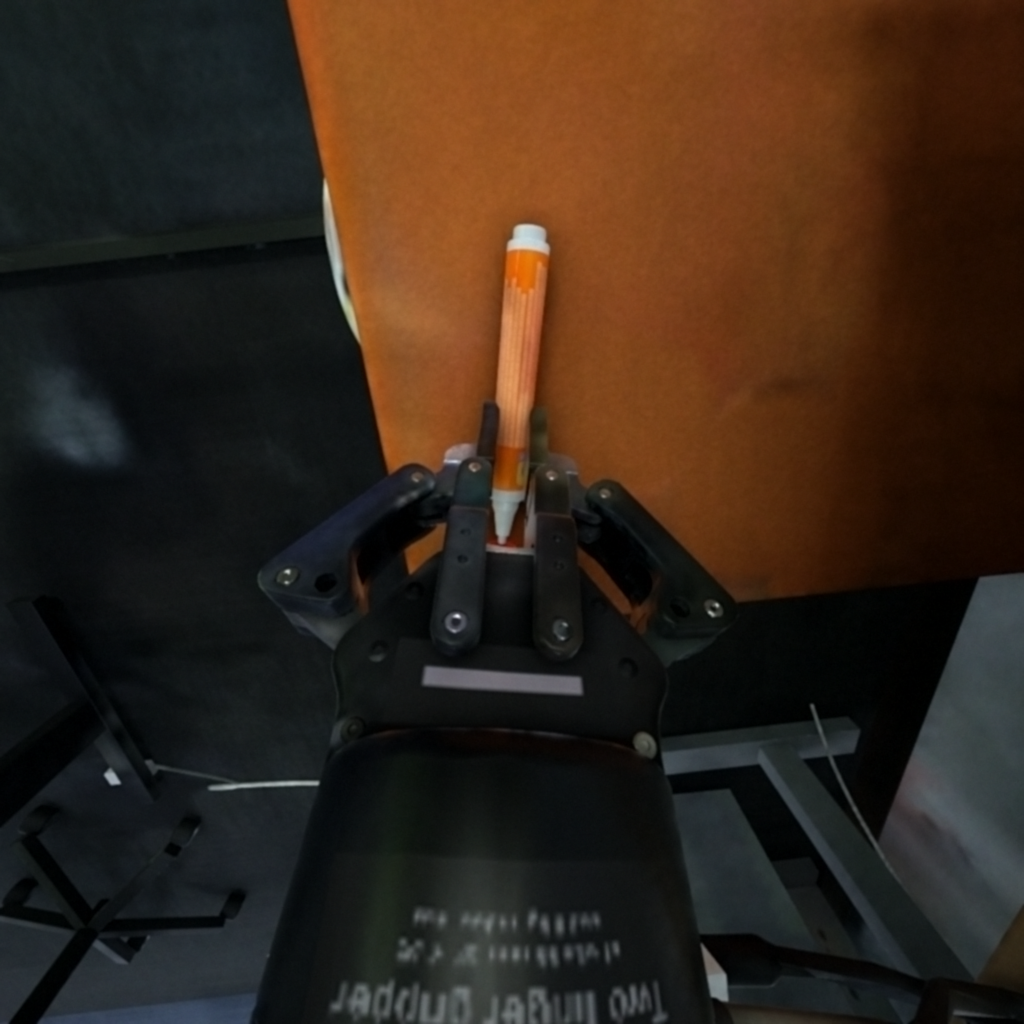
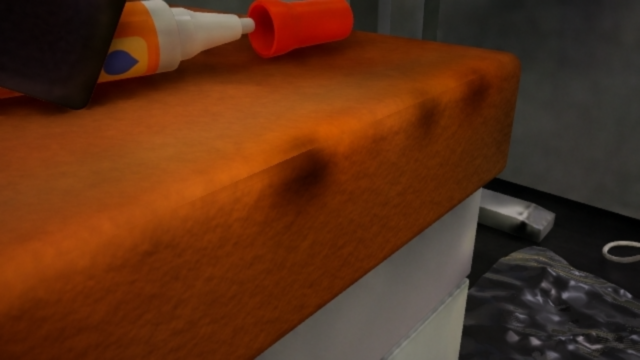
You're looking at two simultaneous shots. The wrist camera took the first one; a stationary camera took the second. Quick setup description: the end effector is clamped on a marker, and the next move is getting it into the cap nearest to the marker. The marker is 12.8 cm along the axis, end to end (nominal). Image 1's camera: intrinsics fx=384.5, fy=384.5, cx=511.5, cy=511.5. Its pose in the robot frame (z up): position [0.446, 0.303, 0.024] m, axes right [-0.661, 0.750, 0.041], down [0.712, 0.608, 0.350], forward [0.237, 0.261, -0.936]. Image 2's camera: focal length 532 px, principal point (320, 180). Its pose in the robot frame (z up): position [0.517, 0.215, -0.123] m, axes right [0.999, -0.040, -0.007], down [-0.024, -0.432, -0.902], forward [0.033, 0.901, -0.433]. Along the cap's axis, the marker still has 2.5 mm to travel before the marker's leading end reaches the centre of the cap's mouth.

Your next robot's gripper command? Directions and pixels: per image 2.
It's lined up and straight, so slide it straight in.
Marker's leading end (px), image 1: (501, 543)
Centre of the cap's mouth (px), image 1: (501, 546)
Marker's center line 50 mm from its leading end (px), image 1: (511, 440)
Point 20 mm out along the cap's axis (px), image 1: (505, 508)
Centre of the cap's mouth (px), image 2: (261, 29)
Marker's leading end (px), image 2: (253, 24)
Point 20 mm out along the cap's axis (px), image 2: (191, 39)
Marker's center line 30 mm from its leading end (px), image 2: (140, 38)
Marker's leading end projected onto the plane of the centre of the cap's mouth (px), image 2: (261, 23)
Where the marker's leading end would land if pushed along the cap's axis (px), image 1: (501, 548)

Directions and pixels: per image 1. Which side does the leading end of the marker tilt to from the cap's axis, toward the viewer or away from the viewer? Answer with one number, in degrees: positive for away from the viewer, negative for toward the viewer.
0.4

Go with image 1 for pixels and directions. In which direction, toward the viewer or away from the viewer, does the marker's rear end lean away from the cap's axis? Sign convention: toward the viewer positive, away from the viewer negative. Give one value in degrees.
0.4
